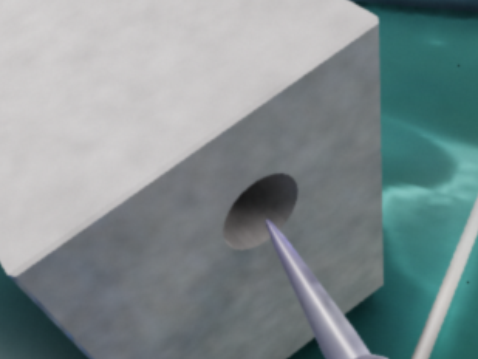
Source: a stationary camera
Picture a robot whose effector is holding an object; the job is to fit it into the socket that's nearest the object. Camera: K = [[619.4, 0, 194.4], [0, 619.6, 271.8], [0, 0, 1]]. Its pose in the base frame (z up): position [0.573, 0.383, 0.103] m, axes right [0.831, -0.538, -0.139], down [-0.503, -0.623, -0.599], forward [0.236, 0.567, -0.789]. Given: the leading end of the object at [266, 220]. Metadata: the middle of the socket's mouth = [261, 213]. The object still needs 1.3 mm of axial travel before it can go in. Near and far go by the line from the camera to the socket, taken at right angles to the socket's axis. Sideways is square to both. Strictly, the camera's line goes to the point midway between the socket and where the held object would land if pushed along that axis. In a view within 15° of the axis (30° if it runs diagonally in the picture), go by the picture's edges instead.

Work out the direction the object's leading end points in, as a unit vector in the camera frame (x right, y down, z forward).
[-0.40, -0.80, 0.44]
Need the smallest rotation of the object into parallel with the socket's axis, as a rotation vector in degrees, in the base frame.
[-11, 0, 10]
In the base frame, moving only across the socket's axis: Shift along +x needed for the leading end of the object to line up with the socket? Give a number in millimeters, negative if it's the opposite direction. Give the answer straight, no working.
0.1
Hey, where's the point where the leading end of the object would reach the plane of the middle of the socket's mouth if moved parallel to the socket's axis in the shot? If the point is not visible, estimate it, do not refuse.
[260, 214]
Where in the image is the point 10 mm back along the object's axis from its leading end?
[305, 285]
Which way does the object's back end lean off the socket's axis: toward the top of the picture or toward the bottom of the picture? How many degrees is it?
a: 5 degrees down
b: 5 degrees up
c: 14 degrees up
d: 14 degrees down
d
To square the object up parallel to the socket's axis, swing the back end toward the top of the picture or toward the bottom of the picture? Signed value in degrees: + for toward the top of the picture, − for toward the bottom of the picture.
14
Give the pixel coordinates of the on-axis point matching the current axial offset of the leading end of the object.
[267, 219]
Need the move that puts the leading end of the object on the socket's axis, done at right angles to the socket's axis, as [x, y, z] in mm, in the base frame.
[0.1, 0.0, 0.2]
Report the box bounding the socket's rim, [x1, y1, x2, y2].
[223, 173, 297, 249]
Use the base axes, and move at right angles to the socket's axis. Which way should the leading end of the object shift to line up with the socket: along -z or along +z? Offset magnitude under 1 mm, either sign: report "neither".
neither
